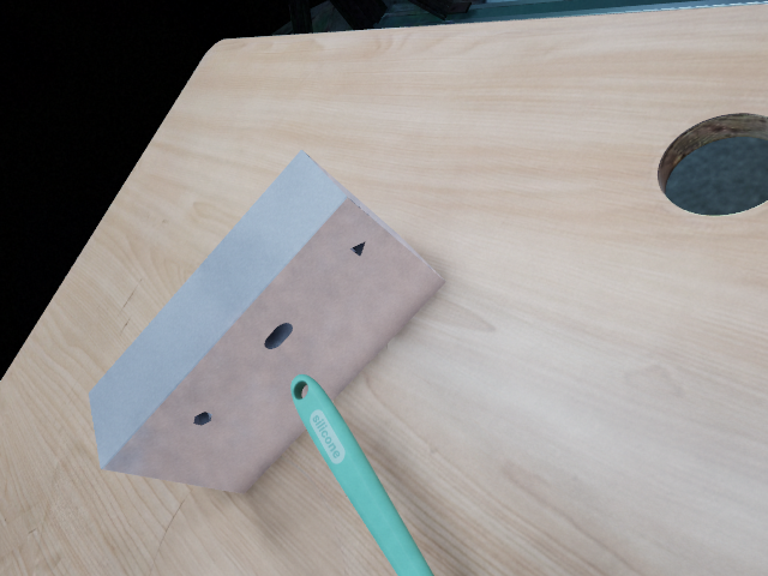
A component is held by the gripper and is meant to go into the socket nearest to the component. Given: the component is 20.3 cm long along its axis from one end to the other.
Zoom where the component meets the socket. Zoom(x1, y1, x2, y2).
zoom(210, 270, 440, 500)
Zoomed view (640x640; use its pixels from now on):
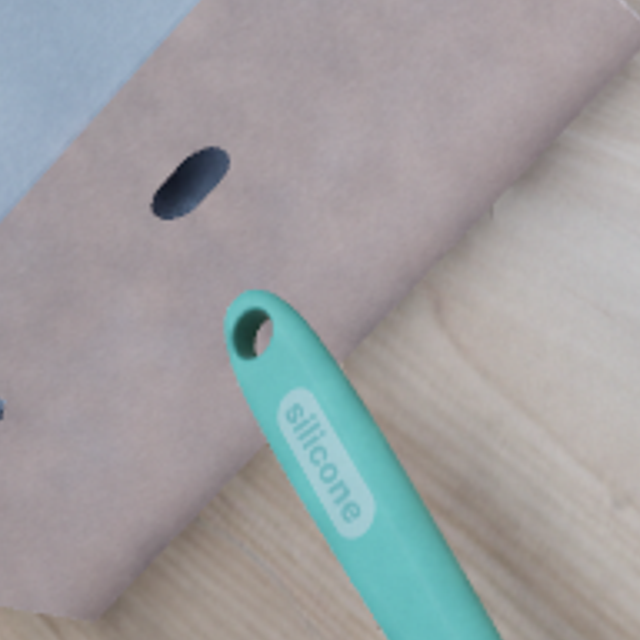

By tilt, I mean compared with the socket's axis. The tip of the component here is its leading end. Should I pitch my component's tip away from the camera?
Yes.

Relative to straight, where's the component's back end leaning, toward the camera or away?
It's leaning away from the camera.

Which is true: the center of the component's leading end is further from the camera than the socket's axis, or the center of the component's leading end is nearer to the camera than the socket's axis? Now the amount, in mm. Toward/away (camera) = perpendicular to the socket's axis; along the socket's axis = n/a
Nearer, 1.8 mm

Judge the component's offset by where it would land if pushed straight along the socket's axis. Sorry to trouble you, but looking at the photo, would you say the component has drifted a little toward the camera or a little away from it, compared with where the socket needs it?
toward

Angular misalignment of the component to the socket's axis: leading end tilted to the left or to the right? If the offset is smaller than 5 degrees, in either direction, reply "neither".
neither

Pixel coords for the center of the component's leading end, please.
(240, 299)

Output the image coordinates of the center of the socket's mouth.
(190, 183)

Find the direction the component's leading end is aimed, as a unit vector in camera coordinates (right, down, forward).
[-0.52, -0.61, 0.60]

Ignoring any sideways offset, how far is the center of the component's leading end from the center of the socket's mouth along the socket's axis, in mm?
28.5 mm

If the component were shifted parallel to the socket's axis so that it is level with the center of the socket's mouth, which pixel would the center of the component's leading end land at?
(176, 182)
